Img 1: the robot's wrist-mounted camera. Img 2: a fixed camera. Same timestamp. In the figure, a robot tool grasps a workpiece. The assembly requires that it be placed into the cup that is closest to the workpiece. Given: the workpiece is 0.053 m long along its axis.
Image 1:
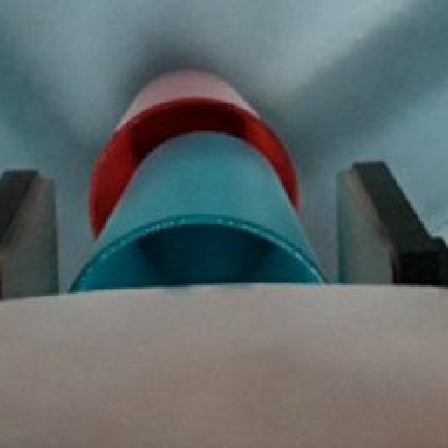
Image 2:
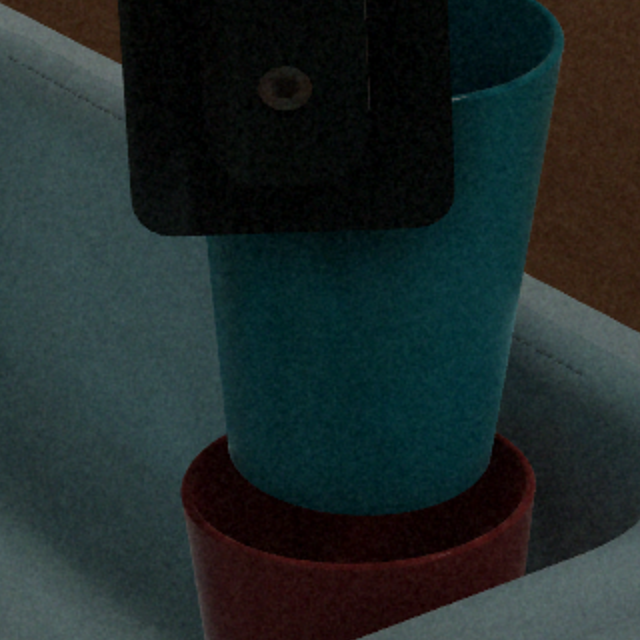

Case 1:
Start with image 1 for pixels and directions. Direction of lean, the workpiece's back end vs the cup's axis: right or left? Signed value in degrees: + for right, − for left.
-3
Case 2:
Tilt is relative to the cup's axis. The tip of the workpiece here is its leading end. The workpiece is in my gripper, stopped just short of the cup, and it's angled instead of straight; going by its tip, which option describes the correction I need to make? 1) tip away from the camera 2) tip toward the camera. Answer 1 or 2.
1
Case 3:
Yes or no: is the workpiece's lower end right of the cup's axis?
Yes
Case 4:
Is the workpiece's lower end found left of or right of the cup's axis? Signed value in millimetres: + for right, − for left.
2.0
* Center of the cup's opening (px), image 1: (194, 202)
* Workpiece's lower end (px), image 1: (205, 208)
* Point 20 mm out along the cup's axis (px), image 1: (197, 239)
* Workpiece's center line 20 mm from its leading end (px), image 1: (203, 253)
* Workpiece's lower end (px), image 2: (359, 447)
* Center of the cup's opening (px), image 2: (358, 480)
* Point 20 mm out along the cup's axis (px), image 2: (355, 326)
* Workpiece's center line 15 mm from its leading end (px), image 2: (363, 335)
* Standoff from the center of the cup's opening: 3.3 mm
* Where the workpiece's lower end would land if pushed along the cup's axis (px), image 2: (360, 472)
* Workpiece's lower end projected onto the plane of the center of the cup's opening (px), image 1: (204, 202)
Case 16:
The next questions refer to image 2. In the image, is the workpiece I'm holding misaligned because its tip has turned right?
No
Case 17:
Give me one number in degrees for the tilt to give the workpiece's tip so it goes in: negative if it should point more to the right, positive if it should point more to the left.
-3°
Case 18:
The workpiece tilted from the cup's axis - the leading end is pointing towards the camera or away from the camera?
Away
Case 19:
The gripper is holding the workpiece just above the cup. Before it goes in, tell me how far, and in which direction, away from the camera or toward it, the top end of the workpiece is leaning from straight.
3 degrees, toward the camera
